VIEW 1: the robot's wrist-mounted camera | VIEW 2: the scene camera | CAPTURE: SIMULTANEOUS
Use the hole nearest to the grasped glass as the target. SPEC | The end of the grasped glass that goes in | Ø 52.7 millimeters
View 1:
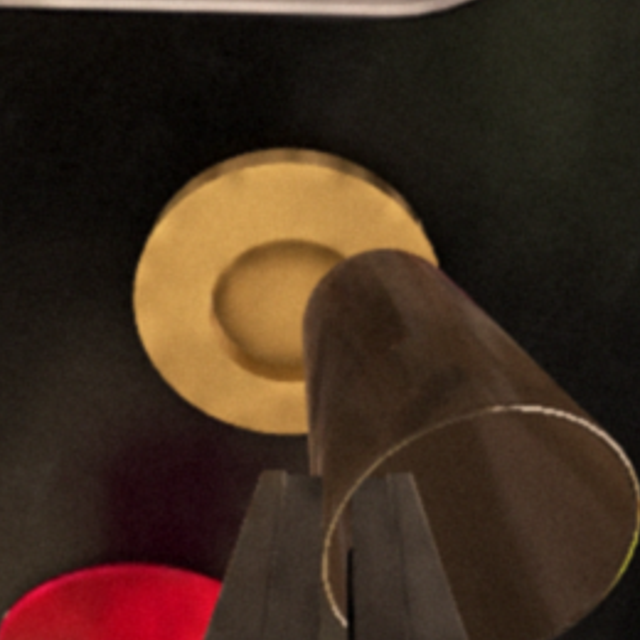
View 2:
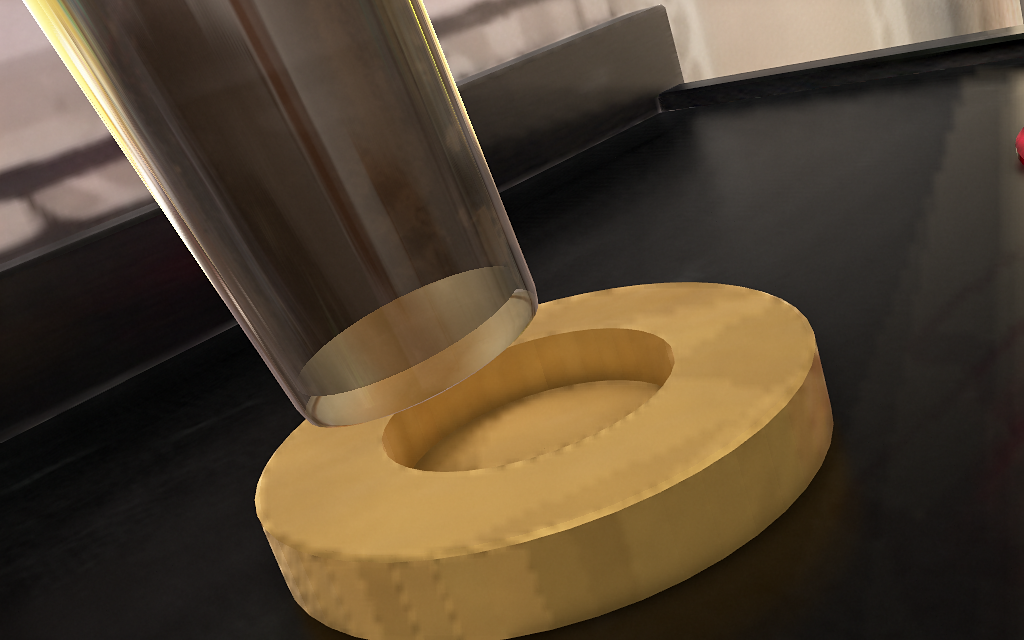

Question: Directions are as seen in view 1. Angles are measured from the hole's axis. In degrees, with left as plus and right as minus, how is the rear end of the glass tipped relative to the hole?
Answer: -5°
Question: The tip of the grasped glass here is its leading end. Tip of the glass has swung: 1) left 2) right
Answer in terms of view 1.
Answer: 1
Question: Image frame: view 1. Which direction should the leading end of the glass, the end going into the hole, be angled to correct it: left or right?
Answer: right
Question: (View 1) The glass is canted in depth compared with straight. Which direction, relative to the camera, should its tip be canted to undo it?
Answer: Toward the camera
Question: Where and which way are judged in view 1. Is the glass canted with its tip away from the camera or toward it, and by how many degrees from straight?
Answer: Tip away from the camera, 6°
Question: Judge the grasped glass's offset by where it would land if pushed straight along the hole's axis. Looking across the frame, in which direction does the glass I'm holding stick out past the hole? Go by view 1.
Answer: To the right.
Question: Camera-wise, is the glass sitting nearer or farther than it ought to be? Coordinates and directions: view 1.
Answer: farther
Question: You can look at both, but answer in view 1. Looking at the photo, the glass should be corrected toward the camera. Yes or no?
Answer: Yes
